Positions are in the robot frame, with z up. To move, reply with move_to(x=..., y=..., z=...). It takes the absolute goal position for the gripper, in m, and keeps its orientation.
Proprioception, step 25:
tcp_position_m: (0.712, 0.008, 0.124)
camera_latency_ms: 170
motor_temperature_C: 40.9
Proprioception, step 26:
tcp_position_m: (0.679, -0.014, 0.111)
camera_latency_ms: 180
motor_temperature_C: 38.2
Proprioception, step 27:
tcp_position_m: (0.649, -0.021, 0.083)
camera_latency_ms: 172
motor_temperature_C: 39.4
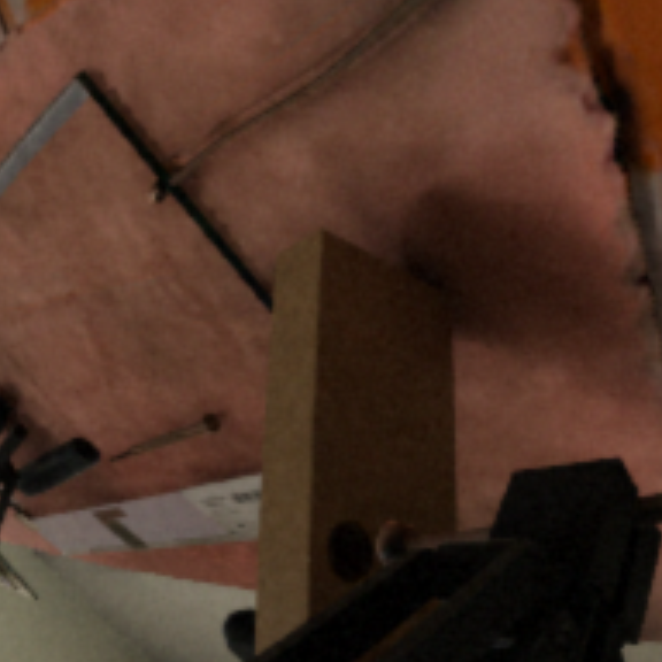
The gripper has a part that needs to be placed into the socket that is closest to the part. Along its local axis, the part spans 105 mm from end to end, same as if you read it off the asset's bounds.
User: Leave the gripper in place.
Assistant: move_to(x=0.649, y=-0.021, z=0.083)
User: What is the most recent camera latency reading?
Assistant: 172 ms
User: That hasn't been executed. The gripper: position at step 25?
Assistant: (0.712, 0.008, 0.124)
